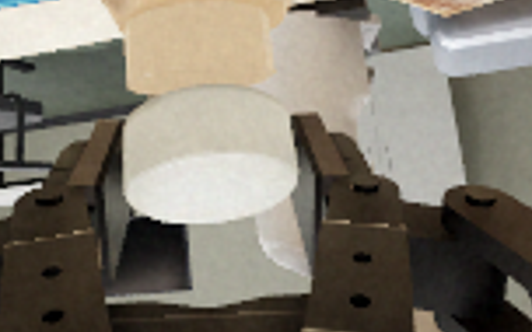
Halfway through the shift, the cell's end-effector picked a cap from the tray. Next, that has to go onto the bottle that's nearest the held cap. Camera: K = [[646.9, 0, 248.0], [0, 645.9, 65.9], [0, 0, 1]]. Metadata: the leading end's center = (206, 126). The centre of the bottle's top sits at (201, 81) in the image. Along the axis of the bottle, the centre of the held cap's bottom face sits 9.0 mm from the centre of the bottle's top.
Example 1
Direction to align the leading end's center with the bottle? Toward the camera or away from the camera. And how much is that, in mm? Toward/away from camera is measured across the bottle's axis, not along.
Can't tell exactly from this view: somewhere between 17.0 mm toward and 2.0 mm toward. I'd look again from closer, or from another side.

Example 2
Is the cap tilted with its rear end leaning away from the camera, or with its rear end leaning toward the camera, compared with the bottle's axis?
Toward

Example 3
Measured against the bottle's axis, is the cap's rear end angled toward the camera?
Yes

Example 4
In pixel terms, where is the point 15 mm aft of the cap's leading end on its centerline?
(212, 185)

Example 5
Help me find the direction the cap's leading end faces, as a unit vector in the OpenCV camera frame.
[-0.12, -0.83, 0.55]

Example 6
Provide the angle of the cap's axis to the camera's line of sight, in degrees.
61 deg

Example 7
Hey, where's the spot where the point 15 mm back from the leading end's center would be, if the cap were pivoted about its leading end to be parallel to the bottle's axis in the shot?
(212, 190)

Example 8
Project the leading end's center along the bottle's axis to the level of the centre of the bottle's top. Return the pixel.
(203, 89)

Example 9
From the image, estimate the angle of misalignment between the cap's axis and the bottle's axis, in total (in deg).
20 deg
